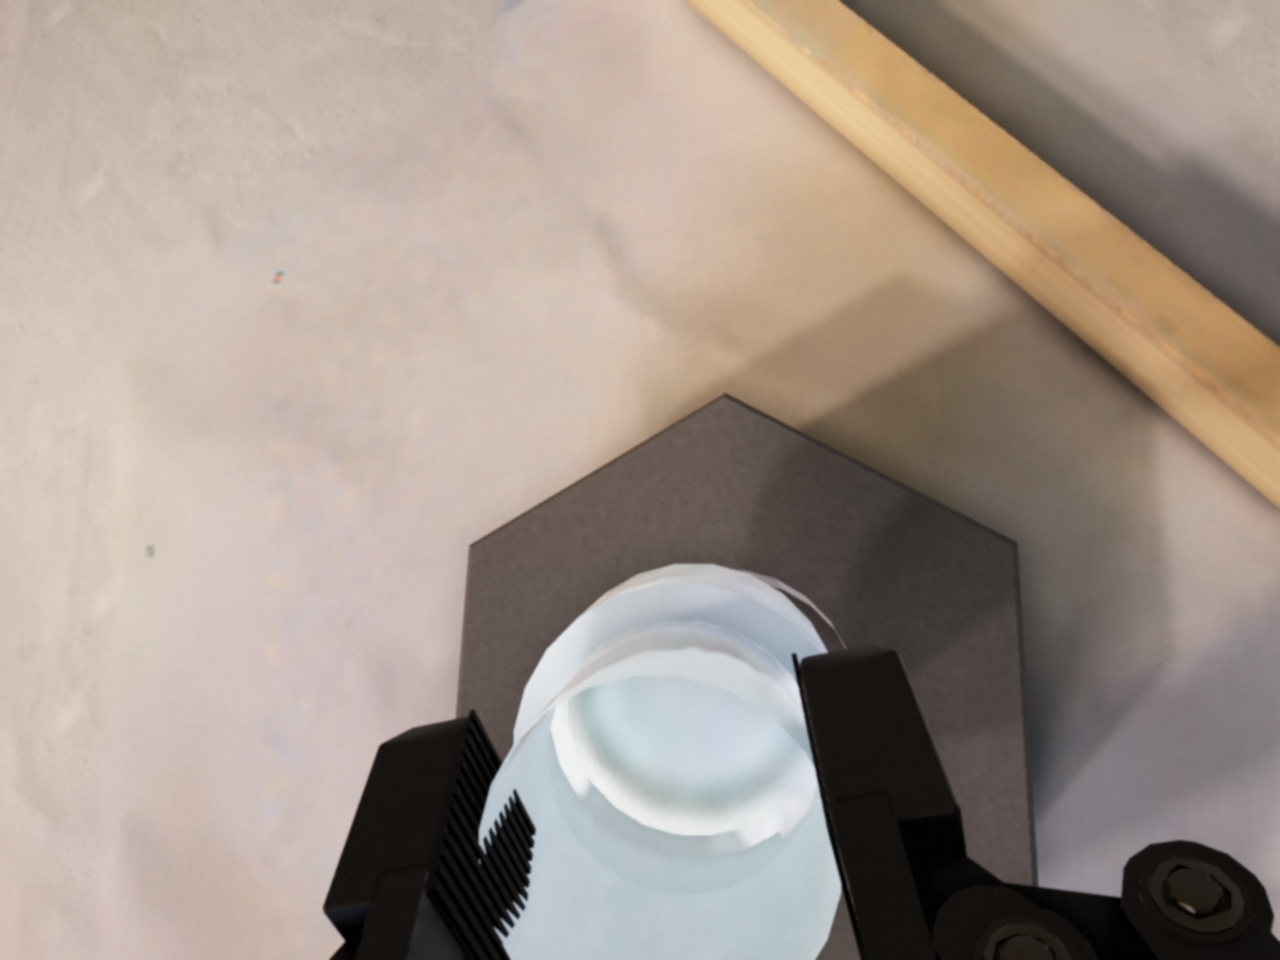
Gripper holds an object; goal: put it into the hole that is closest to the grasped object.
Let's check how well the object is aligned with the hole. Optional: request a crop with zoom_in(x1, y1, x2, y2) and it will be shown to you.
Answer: zoom_in(480, 440, 1000, 960)
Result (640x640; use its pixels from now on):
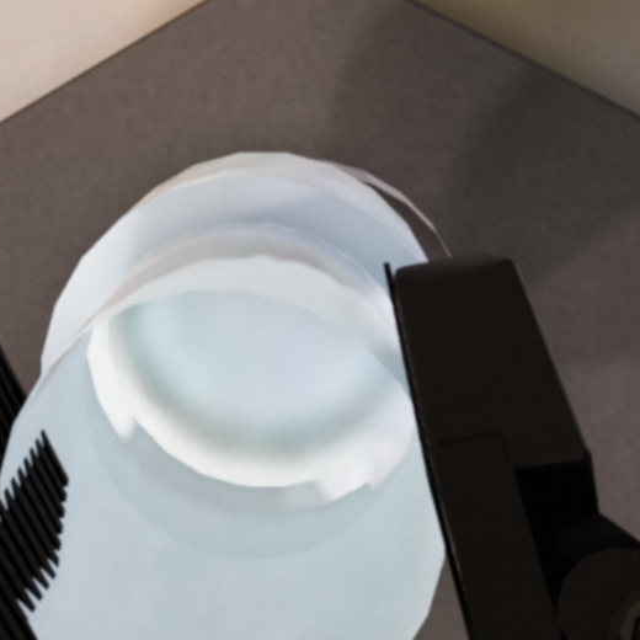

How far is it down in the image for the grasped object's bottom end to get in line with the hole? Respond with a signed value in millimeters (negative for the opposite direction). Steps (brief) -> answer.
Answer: Leading end at x=262, y=328, hole at x=295, y=329
Gap along the axis ≈ 23.6 mm
Pushed straight in, it lands at x=296, y=327
Its miss has a component of 2.0 px up in the image
Scale that way ≈ 8.22 px/mm
Offset = 2.0 / 8.22 = 0.2 mm
=> +0.2

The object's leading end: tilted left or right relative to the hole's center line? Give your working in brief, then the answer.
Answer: Leading end at x=262, y=328
30 mm back along its center line: x=235, y=437
If it were straight, that would be at x=193, y=331
The difference has a component of 38.1 px right
At about 12.28 px/mm, that's 38.1 / 12.28 = 3.1 mm
Its back end leans asin(3.1 / 30) = 6° that way, so its leading end points left
=> Left

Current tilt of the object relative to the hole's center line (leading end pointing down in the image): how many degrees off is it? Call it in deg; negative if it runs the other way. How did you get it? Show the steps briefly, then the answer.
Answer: Leading end at x=262, y=328
30 mm back along its center line: x=235, y=437
If it were straight, that would be at x=193, y=331
The difference has a component of 106.0 px down in the image
At about 13.13 px/mm, that's 106.0 / 13.13 = 8.1 mm
Its back end leans asin(8.1 / 30) = 16° that way, so its leading end points up in the image
=> -16

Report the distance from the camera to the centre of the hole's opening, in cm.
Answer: 14.5 cm

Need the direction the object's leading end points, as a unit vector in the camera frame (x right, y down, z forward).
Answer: [0.13, -0.04, 0.99]

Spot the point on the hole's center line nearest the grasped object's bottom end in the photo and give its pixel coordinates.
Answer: x=261, y=330
